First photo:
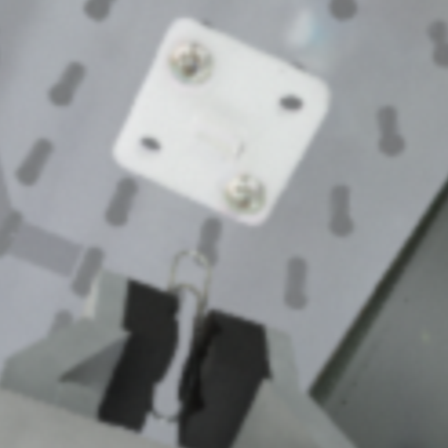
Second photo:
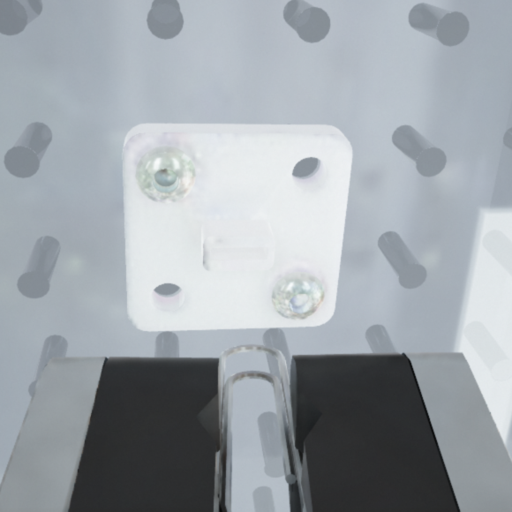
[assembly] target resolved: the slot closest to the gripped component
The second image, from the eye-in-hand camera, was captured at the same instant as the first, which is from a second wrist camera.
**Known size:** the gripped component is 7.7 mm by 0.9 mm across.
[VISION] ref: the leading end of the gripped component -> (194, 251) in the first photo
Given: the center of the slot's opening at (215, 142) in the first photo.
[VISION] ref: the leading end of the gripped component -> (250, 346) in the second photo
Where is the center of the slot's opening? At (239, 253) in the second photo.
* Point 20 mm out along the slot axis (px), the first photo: (204, 188)
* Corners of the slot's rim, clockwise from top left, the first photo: (198, 129), (237, 147), (233, 155), (194, 137)
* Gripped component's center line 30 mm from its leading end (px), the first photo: (169, 396)
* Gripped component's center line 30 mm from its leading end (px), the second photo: (259, 498)
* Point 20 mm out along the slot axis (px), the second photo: (253, 322)
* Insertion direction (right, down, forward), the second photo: [-0.12, -0.37, 0.92]
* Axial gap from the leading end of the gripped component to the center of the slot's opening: 33.0 mm
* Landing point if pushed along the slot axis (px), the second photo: (227, 224)
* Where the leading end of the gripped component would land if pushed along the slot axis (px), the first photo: (214, 166)
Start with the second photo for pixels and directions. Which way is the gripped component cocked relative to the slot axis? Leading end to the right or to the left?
Right
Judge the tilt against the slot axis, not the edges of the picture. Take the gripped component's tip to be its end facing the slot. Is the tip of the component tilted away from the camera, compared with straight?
Yes
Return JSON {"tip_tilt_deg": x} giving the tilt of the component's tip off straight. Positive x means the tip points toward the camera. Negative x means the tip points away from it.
{"tip_tilt_deg": -17}
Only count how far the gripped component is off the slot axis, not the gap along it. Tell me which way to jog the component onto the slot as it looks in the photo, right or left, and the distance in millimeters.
Right, 1.0 millimeters
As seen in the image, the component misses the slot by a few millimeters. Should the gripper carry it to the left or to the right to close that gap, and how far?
To the right, 1.0 mm
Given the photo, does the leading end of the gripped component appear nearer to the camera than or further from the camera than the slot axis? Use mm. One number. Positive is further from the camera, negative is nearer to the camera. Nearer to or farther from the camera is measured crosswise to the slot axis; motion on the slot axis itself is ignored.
-6.1
